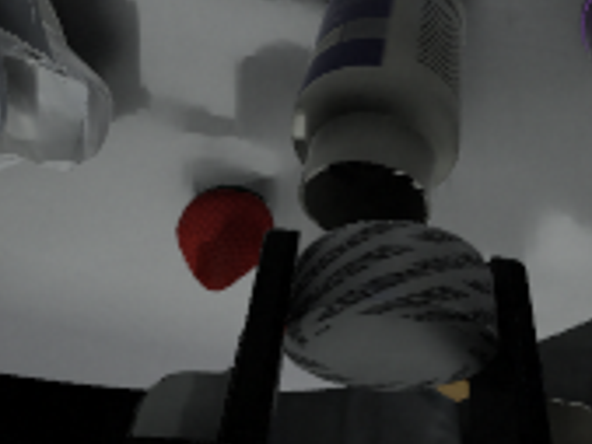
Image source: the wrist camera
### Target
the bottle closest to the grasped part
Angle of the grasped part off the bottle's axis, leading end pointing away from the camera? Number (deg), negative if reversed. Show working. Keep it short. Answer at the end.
Leading end at (392,277)
10 mm back along its center line: (391,322)
If it were straight, that would be at (387,323)
The difference has a component of 1.0 px toward the camera
At about 2.22 px/mm, that's 1.0 / 2.22 = 0.5 mm
Its back end leans asin(0.5 / 10) = 3° that way, so its leading end points away from the camera
=> 3
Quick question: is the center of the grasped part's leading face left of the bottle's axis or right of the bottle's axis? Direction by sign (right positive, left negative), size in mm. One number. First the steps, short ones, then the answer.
Leading end at (392,277), bottle at (364,206)
Gap along the axis ≈ 26.1 mm
Pushed straight on, it lands at (404,179)
Its miss has a component of 35.2 px right
Scale that way ≈ 4.16 px/mm
Offset = 35.2 / 4.16 = 8.5 mm
=> 8.5
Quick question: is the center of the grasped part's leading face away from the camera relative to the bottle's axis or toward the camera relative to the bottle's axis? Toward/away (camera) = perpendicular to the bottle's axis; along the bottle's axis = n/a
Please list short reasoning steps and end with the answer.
Leading end at (392,277), bottle at (364,206)
Gap along the axis ≈ 26.1 mm
Pushed straight on, it lands at (404,179)
Its miss has a component of 32.4 px toward the camera
Scale that way ≈ 2.56 px/mm
Offset = 32.4 / 2.56 = 12.7 mm
=> toward
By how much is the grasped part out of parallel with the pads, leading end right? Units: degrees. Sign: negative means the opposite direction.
0
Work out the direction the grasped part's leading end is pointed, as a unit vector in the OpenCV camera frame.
[0.01, -0.78, 0.62]
